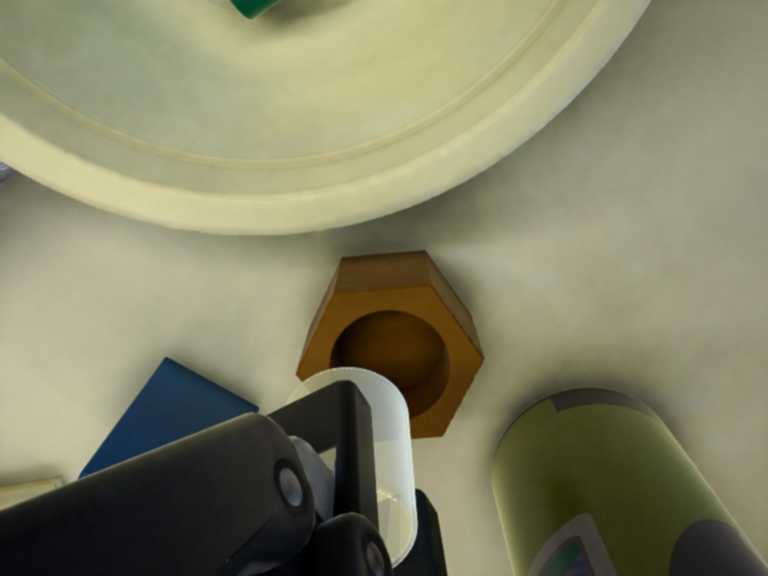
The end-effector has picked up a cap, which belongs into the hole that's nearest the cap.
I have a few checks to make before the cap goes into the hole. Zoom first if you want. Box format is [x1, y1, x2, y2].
[190, 180, 540, 530]
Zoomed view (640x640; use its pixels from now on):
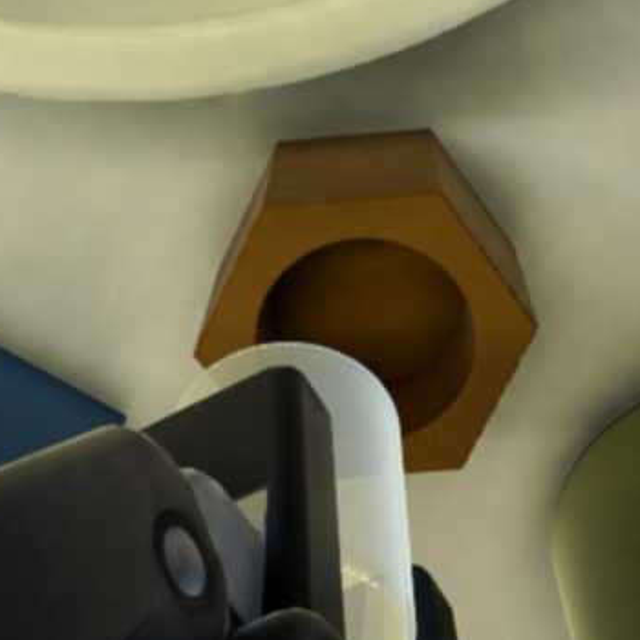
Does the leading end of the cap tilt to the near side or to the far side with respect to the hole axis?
near side
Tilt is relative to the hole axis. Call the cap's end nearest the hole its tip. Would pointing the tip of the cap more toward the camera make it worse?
Yes
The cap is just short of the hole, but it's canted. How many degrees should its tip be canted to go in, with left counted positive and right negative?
-5°
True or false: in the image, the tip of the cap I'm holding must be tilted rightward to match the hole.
True
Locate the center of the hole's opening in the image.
[365, 343]
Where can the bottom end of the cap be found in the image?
[285, 440]
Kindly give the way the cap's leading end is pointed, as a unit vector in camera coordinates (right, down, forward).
[-0.07, -0.42, 0.91]
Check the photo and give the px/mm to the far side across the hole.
7.4
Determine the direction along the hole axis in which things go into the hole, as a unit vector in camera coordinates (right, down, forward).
[0.01, -0.29, 0.96]
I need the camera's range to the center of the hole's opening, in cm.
17.9 cm
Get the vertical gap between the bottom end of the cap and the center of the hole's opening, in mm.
27
